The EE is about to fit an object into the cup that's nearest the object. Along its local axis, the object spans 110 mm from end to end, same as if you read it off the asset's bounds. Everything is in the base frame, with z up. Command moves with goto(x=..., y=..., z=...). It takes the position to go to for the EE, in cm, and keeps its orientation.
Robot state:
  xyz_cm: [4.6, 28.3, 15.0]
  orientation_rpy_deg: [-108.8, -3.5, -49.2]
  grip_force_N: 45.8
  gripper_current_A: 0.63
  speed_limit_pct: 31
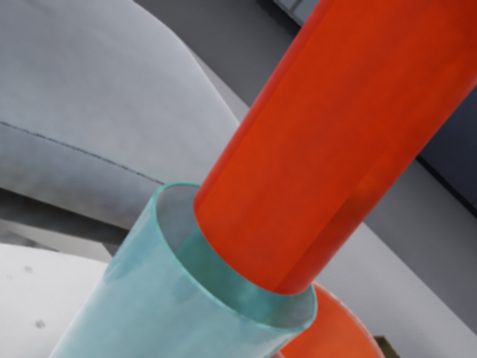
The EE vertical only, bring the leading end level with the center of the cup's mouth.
goto(x=4.6, y=28.3, z=14.7)
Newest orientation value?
[-108.8, -3.5, -49.2]
